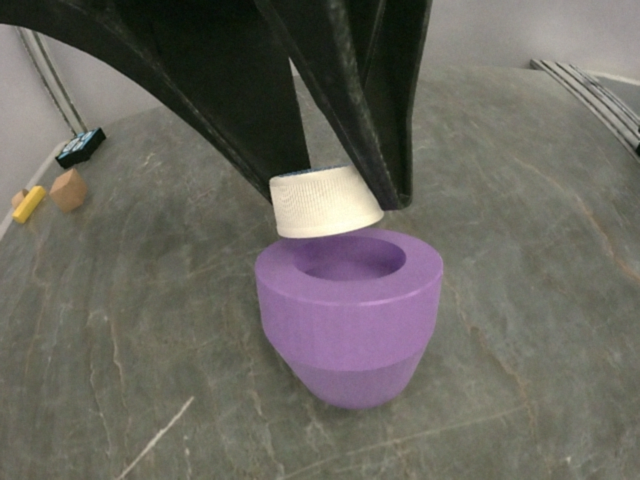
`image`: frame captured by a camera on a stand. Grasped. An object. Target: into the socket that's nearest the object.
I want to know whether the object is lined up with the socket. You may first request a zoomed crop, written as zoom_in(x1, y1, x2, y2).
zoom_in(210, 40, 460, 290)
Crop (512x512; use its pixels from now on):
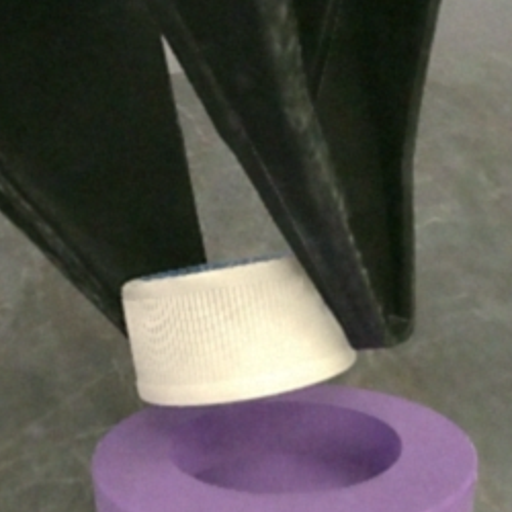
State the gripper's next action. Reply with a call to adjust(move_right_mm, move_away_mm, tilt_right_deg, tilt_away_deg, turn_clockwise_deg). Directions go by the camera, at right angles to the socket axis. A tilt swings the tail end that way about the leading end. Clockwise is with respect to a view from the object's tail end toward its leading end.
adjust(5.0, -3.2, 8, -5, 0)
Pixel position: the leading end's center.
[247, 373]
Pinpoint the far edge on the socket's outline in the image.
[281, 401]
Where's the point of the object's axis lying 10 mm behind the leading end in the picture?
[234, 303]
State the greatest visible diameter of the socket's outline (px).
236
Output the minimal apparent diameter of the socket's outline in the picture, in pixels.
92
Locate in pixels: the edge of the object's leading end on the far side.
[250, 353]
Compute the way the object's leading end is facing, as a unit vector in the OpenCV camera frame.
[0.17, 0.95, 0.25]
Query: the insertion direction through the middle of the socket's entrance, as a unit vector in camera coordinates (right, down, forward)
[0.04, 0.94, 0.34]
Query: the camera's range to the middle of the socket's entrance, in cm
9.2 cm
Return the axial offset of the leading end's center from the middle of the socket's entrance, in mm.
8.9
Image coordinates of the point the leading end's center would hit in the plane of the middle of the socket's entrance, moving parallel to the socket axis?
[248, 432]
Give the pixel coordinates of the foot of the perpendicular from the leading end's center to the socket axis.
[283, 379]
